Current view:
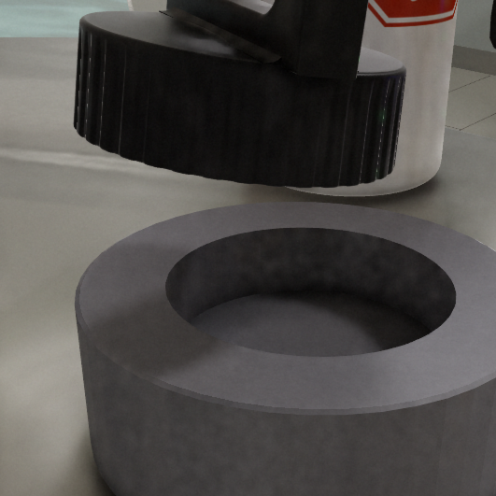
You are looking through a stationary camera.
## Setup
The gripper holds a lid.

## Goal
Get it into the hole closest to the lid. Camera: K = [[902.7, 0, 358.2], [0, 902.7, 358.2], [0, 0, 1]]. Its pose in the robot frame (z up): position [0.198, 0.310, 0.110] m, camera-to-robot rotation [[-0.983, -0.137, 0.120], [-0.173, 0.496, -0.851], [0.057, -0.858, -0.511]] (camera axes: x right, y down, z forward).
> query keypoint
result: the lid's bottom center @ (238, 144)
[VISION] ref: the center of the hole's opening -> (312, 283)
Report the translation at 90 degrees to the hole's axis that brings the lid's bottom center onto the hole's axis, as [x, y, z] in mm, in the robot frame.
[-16.1, -7.4, 0.0]

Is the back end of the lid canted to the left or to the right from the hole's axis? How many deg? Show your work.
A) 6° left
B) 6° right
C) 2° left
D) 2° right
Bottom at (238, 144)
20 mm back along its center line: (247, 49)
If it were straight, that would be at (237, 50)
The difference has a component of 10.2 px to the right
At about 4.81 px/mm, that's 10.2 / 4.81 = 2.1 mm
Its back end leans asin(2.1 / 20) = 6° that way, so its bottom points to the left
Answer: B

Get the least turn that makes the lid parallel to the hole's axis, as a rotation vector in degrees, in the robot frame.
[-7, 5, 0]

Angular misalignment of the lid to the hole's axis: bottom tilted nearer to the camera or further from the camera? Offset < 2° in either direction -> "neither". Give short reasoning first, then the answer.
If it were straight, the lid would be seen about 72° from end-on
It's seen about 77° from end-on
Its back end leans 77 - 72 = 5° further from the camera, so its bottom points nearer to the camera
Answer: Nearer

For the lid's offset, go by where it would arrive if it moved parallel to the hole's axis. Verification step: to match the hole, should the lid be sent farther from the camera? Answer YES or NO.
YES
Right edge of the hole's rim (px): (454, 286)
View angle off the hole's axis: 64°
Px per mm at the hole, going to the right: 4.1
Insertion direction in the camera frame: [-0.06, 0.86, 0.51]
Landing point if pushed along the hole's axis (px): (239, 288)
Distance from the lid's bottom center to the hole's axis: 17.7 mm
